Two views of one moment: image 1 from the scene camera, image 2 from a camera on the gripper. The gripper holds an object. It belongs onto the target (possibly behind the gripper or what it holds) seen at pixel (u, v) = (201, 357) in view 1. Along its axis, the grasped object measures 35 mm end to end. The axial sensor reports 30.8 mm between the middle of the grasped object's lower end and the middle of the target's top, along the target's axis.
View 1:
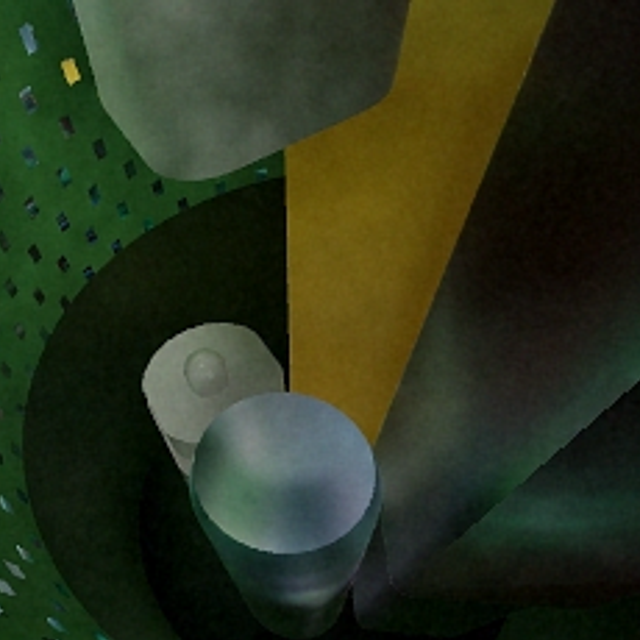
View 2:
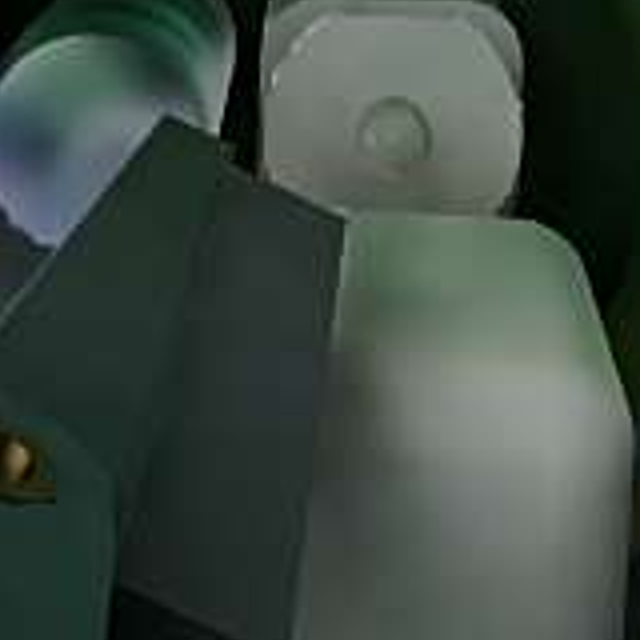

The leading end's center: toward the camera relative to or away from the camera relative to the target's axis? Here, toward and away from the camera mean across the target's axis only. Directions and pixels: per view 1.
away
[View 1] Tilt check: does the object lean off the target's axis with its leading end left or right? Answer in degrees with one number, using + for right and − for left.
-2
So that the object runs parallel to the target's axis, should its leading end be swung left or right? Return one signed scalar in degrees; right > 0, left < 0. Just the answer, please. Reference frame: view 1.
2
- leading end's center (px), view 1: (231, 88)
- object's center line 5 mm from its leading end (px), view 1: (226, 20)
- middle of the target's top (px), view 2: (394, 144)
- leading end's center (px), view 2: (420, 363)
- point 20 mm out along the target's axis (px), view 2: (403, 191)
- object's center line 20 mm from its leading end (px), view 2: (426, 458)
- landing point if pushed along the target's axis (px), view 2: (405, 265)
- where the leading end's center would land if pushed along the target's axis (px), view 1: (258, 321)
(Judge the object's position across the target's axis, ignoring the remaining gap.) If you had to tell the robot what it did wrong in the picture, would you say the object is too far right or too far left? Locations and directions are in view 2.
I'd say it's too far right.
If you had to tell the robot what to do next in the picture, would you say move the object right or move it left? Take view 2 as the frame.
I'd say move it left.
